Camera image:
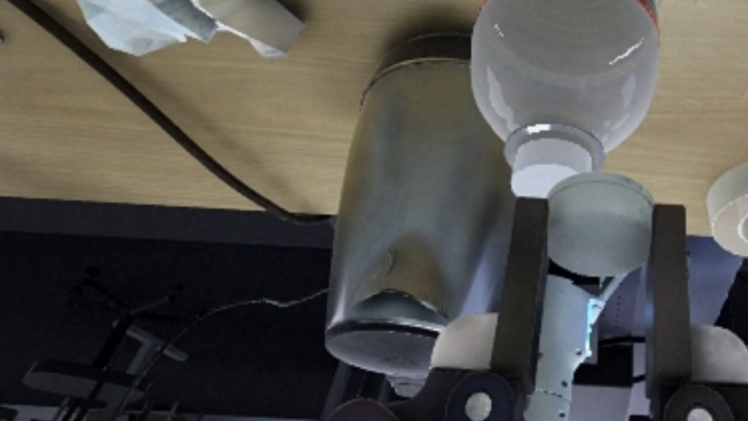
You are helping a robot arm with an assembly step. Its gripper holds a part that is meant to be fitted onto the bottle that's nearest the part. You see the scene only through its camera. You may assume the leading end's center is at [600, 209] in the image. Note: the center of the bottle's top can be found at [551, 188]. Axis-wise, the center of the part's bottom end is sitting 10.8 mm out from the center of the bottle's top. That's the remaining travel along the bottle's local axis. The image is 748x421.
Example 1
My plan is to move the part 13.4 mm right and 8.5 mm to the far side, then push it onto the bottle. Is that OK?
No. That move goes the wrong way. Swing the part's back end 8 degrees to the far side, pivoting on its leading end. Move the part 13.4 mm left and 8.5 mm to the far side. Then push it straight on.
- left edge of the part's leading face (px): [544, 204]
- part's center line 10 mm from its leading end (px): [598, 242]
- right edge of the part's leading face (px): [655, 214]
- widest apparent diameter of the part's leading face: 112 px
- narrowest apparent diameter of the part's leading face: 72 px
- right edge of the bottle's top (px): [591, 191]
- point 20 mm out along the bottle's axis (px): [543, 254]
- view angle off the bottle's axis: 57 degrees
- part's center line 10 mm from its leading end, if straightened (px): [598, 245]
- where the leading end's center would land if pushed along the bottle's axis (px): [601, 174]
